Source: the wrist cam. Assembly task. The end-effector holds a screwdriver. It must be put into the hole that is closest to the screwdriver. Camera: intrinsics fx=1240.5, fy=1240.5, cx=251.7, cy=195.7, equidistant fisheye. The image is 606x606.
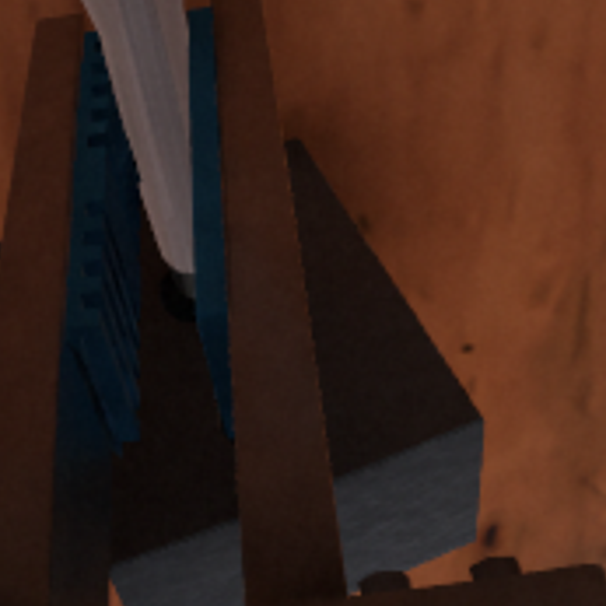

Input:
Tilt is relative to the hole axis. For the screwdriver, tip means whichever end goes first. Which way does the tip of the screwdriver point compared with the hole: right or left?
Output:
Right
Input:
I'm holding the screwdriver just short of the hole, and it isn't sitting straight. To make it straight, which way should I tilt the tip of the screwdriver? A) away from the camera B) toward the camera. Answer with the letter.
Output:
B
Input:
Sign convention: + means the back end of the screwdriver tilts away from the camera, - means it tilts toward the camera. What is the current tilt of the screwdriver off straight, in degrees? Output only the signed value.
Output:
-5.5
